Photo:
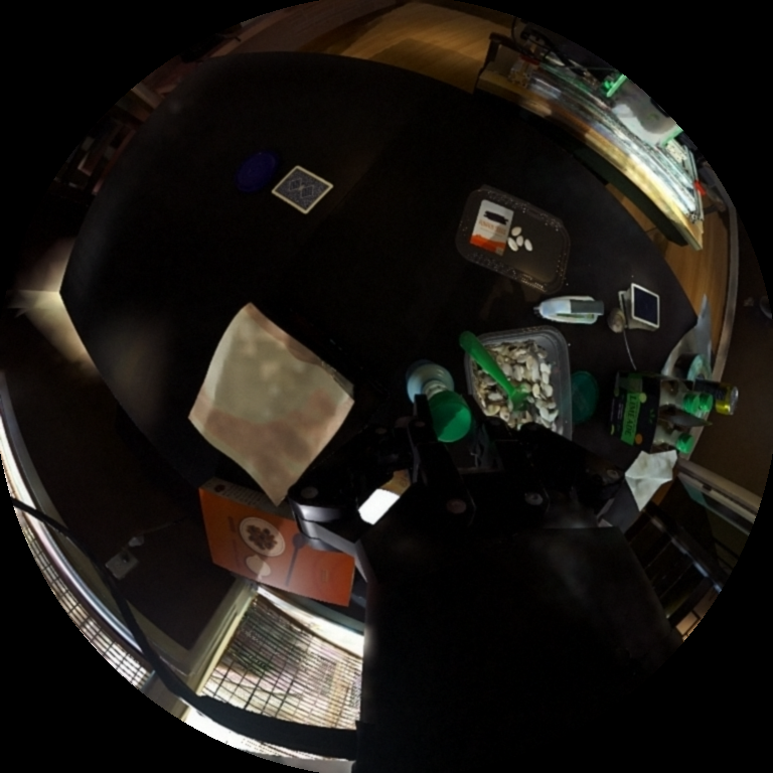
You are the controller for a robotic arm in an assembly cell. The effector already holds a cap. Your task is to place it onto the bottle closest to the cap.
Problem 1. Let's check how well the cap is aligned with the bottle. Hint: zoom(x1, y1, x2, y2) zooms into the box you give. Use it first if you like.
zoom(370, 340, 480, 450)
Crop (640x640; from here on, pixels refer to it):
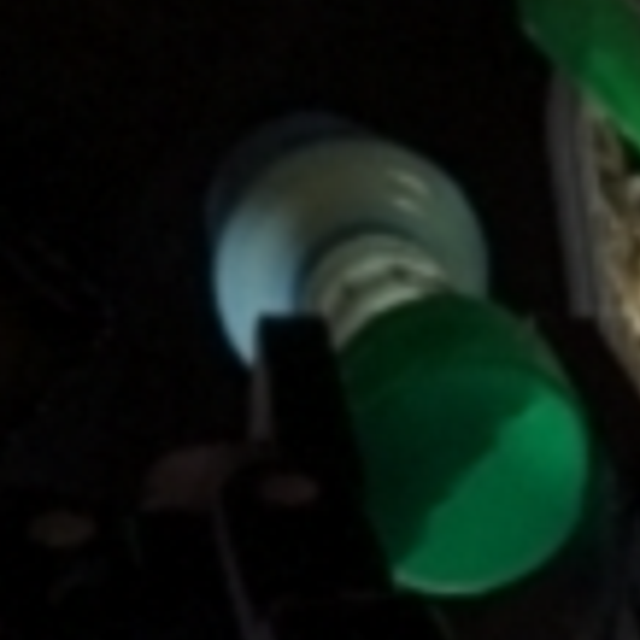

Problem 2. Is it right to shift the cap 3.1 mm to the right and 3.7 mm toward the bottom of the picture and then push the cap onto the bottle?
No. Tilt the cap's back end 9° toward the top of the picture, pivoting on its leading end. Then make that move, and push it straight on.
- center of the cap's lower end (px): (437, 406)
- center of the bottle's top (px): (405, 354)
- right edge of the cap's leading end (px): (552, 405)
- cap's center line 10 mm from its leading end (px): (453, 444)
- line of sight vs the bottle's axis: 14°

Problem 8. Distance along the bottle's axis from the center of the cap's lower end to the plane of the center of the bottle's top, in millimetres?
Hard to tell when looking along the axis: probably 40 to 62 mm. A side view would settle it.
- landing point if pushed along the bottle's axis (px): (383, 326)
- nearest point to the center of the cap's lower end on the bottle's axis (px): (464, 440)
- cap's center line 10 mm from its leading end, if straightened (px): (452, 430)
